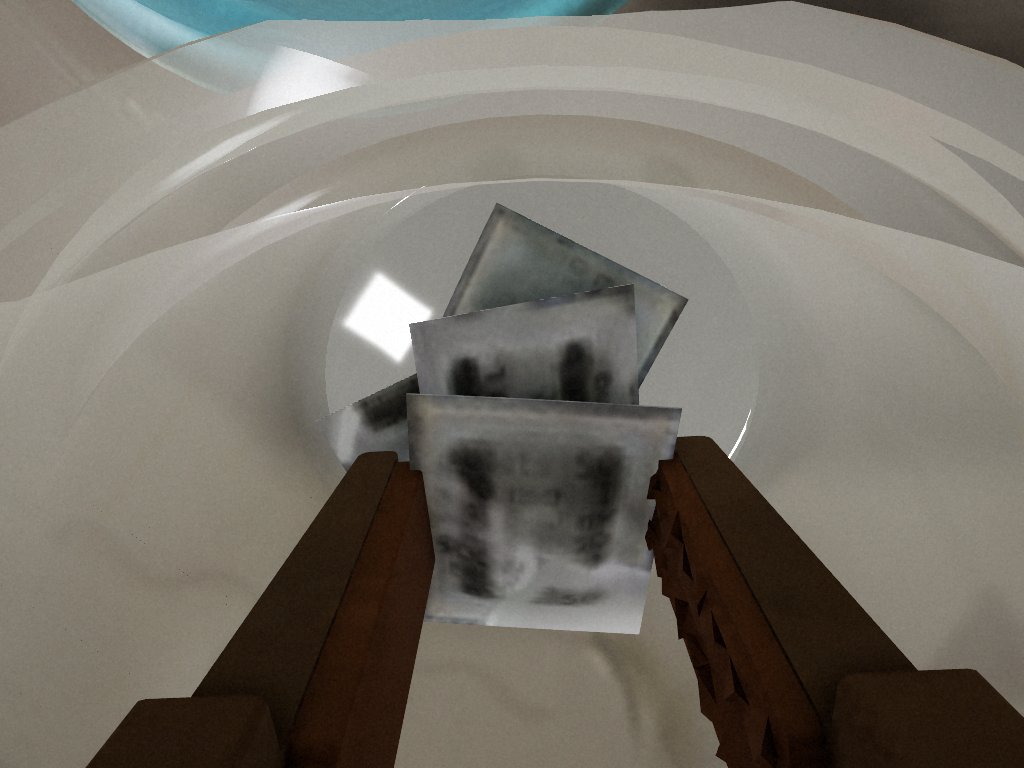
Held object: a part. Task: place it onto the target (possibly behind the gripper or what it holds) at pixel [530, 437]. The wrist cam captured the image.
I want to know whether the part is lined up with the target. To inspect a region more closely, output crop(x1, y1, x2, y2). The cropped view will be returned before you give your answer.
crop(380, 270, 740, 630)
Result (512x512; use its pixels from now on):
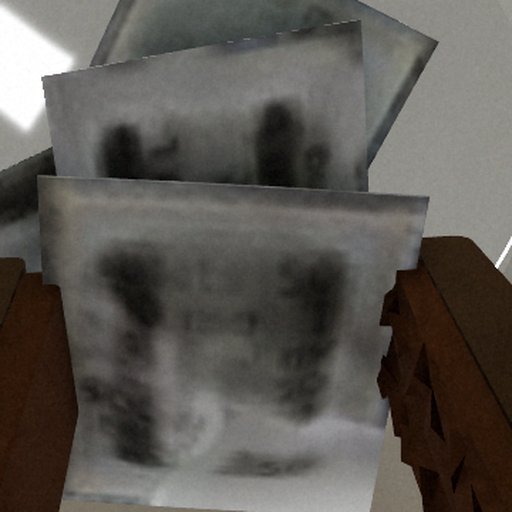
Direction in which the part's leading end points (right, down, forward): [0.01, -0.44, 0.90]
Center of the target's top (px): [214, 238]
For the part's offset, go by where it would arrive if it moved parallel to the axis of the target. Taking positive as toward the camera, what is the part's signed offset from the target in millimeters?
-7 mm
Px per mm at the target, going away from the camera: 11.1
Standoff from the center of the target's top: 7 mm
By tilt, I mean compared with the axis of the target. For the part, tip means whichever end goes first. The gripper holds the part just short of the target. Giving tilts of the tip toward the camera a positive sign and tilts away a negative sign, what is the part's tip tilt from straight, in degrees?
+8°
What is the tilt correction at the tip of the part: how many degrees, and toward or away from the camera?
8° away from the camera
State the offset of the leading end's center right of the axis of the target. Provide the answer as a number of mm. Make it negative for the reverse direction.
0
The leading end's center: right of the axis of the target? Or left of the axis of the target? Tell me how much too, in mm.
0 mm
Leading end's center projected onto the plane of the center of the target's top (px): [220, 308]
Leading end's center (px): [220, 349]
